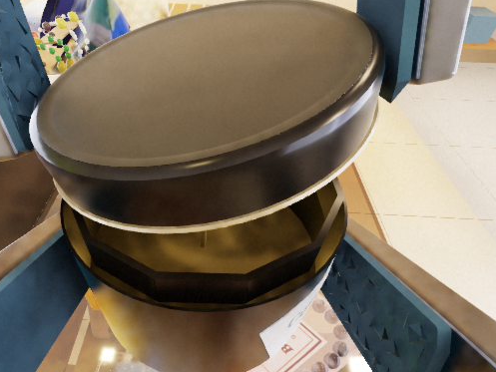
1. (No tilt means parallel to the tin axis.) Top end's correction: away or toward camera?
away
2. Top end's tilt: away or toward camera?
toward
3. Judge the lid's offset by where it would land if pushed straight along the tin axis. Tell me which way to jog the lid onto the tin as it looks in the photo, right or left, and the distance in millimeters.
Right, 0.6 millimeters
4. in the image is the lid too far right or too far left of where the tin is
too far left
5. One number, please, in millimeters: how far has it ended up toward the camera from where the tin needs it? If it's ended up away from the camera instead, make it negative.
-8.2 mm
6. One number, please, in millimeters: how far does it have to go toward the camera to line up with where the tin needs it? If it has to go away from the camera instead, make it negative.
+8.2 mm
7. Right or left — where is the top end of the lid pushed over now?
It is pushed over to the left.
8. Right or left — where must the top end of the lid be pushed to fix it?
It must be pushed to the right.
